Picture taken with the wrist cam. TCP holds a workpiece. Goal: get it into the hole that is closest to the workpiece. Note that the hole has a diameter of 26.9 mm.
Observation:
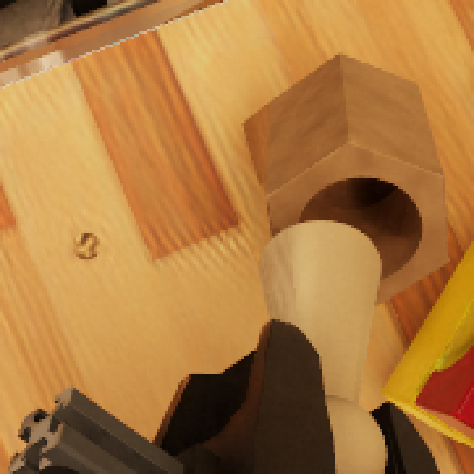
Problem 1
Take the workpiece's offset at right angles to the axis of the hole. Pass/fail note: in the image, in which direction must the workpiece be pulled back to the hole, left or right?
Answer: Right

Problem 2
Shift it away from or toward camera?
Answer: Away

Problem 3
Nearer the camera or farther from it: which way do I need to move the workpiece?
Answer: Farther from it.

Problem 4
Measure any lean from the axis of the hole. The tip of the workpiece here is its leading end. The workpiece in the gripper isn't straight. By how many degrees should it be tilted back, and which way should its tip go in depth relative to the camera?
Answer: 5°, tip away from the camera

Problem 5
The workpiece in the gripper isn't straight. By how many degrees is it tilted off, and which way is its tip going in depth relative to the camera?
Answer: 5°, tip toward the camera
